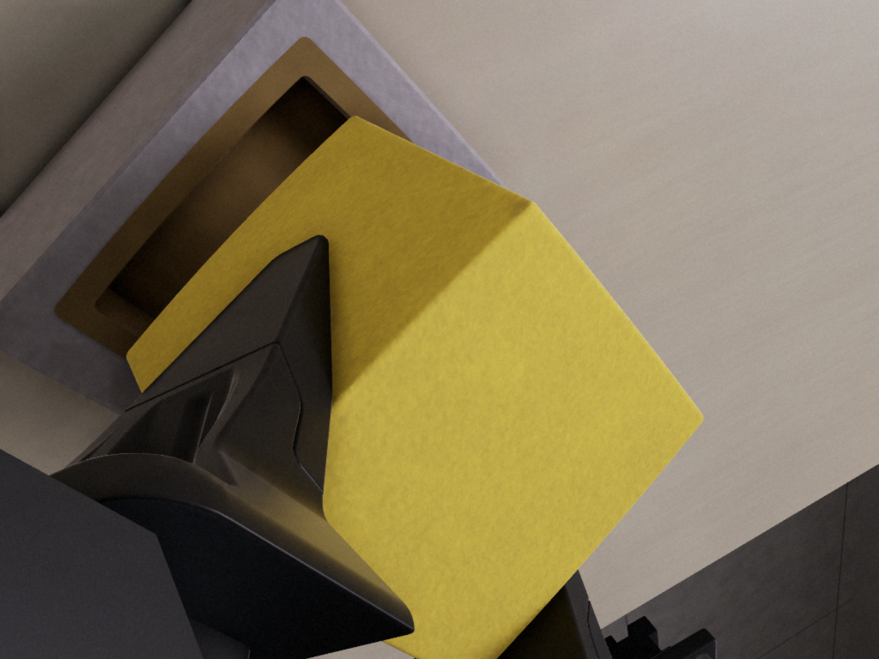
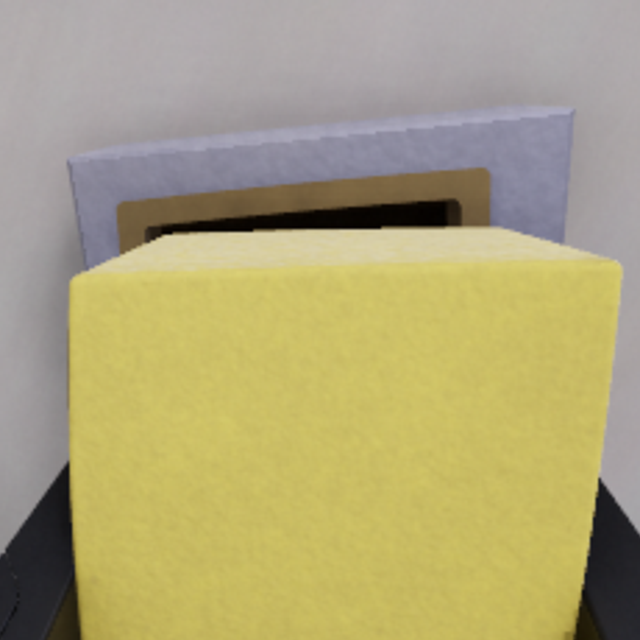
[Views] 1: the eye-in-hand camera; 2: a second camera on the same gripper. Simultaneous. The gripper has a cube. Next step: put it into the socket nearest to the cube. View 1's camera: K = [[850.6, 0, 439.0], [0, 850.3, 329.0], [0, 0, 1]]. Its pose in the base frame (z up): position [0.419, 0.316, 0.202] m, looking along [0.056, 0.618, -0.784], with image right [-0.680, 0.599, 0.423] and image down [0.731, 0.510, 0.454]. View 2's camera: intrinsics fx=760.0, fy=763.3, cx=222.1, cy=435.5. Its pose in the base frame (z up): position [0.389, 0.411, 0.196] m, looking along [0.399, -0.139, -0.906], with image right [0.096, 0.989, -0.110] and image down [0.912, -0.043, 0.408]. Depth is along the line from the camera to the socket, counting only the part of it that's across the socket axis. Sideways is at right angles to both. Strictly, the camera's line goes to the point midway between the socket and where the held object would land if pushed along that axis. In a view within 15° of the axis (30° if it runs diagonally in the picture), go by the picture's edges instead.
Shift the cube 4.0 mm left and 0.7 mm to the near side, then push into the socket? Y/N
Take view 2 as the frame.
No. Tilt the cube's back end 5.0° to the far side, pivoting on its leading end. Roll it 3.4° counterclockwise, as seen from its back end. Then make that move, and push it straight in.
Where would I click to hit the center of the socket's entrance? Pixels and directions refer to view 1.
[308, 278]
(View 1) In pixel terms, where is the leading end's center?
[343, 325]
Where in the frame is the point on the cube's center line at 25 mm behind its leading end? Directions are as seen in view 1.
[397, 379]
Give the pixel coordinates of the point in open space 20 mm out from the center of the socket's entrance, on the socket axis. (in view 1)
[338, 319]
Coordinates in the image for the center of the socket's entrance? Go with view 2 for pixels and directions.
[304, 363]
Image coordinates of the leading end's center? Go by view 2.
[324, 395]
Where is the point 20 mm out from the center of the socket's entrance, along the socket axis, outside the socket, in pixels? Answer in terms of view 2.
[302, 398]
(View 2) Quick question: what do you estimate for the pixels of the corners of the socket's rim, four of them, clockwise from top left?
[137, 224], [463, 197], [455, 489], [175, 498]
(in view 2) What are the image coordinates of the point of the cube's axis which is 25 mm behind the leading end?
[323, 439]
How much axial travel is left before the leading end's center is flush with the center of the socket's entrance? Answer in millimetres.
16.7 mm
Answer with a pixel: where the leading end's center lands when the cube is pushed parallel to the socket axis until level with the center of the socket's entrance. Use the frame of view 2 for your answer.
[323, 366]
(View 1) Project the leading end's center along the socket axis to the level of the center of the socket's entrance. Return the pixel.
[317, 291]
